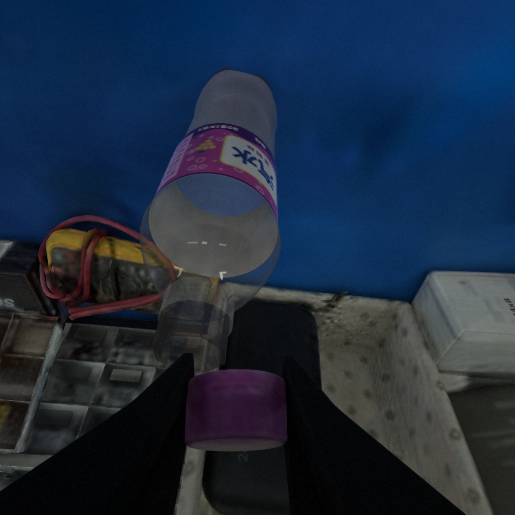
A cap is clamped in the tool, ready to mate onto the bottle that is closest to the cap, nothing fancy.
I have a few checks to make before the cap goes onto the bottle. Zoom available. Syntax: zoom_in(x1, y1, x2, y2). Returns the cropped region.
zoom_in(130, 240, 390, 500)
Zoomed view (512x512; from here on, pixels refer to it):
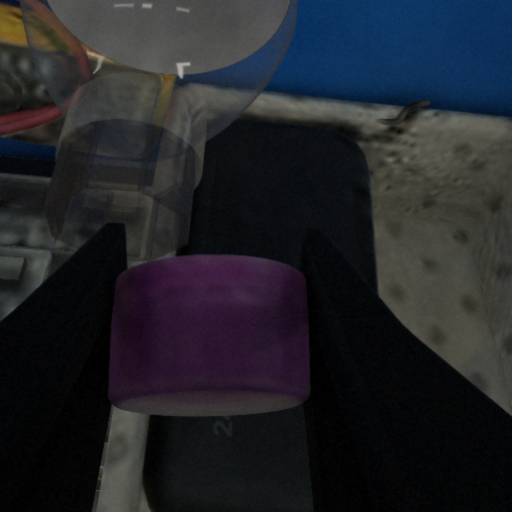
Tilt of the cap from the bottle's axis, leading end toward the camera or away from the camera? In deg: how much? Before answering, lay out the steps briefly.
If it were straight, the cap would be seen about 63° from end-on
It's seen about 75° from end-on
Its tail end leans 75 - 63 = 12° away from the camera, so its leading end points toward the camera
=> toward, 12 degrees
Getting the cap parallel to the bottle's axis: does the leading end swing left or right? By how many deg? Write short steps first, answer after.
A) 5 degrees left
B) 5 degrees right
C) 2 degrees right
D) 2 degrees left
Leading end at (211, 283)
10 mm back along its center line: (210, 352)
If it were straight, that would be at (206, 348)
The difference has a component of 5.5 px right
At about 6.71 px/mm, that's 5.5 / 6.71 = 0.8 mm
Its tail end leans asin(0.8 / 10) = 5° that way, so its leading end points left
=> B
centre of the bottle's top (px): (117, 225)
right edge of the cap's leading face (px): (304, 285)
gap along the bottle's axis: 8.3 mm
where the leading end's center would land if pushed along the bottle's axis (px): (214, 236)
